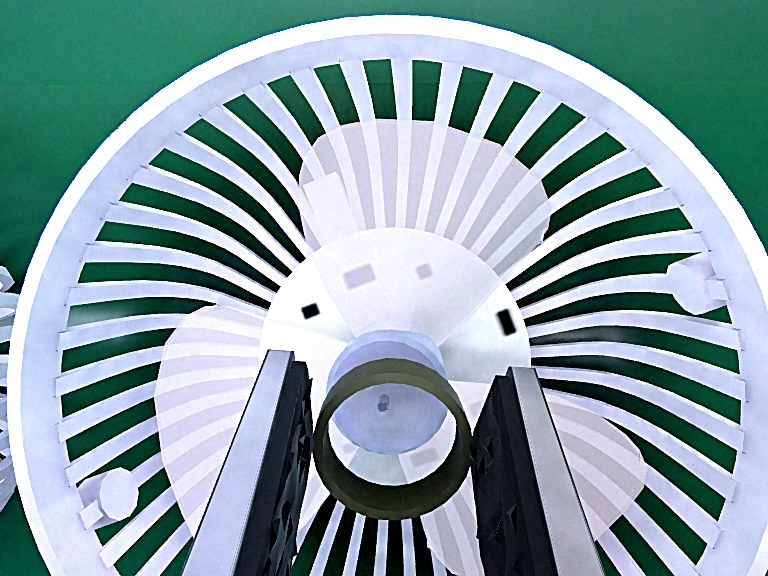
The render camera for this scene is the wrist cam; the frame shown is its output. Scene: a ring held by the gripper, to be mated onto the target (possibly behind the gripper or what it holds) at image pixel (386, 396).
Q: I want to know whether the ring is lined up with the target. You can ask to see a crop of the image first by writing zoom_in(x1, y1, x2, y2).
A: zoom_in(300, 270, 570, 540)
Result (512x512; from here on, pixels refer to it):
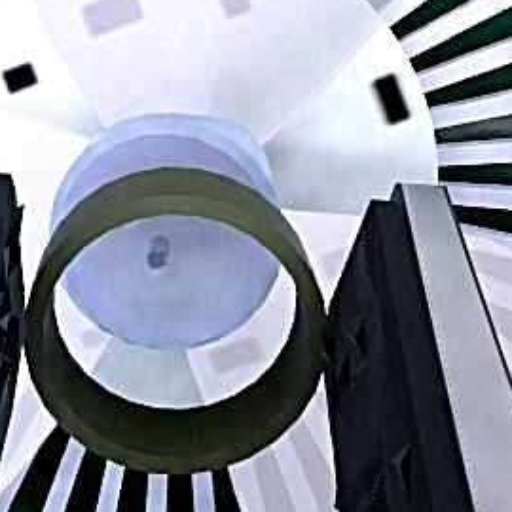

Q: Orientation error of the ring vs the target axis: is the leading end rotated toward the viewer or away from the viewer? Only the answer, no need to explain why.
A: toward

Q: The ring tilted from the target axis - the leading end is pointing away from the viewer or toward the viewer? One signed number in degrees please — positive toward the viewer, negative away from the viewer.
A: 6

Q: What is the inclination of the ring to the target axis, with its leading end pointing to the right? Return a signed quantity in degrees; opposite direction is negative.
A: -5

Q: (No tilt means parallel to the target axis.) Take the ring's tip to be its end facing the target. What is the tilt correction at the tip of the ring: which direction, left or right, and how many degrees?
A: Right, 5°

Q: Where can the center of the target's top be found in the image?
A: (164, 240)

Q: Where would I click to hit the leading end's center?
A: (174, 299)

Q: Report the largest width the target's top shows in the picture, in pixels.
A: 230 px

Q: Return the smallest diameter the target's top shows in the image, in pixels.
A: 221 px

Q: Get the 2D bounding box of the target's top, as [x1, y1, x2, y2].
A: [53, 126, 279, 352]

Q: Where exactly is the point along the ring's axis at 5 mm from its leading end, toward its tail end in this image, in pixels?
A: (175, 325)

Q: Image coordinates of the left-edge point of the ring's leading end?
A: (36, 279)

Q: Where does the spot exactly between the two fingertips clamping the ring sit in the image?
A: (181, 259)

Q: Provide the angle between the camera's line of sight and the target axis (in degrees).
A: 18°

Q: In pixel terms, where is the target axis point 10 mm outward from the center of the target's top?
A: (159, 268)

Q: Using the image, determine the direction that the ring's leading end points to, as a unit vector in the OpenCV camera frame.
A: [0.01, -0.18, 0.98]

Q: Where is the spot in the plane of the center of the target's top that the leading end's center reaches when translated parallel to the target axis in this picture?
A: (183, 238)

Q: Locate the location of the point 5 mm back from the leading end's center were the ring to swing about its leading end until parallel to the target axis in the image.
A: (172, 320)
